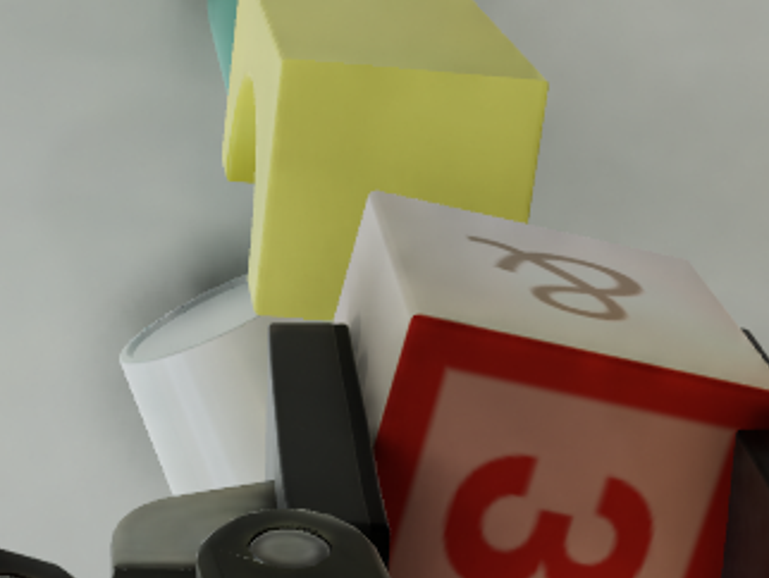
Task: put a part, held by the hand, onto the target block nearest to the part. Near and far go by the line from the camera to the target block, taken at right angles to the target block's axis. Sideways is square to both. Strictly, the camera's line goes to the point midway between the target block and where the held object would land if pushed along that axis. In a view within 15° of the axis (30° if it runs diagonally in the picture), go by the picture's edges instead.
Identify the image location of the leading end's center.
(485, 374)

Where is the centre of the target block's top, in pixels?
(400, 199)

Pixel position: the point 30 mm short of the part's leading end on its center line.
(548, 531)

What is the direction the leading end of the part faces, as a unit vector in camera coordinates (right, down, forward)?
[-0.02, -0.29, 0.96]

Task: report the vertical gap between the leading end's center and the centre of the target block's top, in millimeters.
33.0 mm

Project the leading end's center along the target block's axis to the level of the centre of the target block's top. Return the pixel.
(428, 256)

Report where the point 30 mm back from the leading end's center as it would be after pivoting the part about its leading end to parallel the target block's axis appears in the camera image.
(558, 524)

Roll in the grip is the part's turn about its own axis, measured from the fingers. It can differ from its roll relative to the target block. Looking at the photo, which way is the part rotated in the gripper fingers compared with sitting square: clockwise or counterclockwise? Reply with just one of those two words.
clockwise

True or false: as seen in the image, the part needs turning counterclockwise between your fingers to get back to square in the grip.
True

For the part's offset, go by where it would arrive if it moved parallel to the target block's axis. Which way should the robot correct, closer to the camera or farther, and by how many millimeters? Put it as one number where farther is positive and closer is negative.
-7.2 mm

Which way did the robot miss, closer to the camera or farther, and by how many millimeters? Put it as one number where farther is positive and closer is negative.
+7.2 mm

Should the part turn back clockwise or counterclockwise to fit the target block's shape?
counterclockwise

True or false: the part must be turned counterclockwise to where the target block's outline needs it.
True
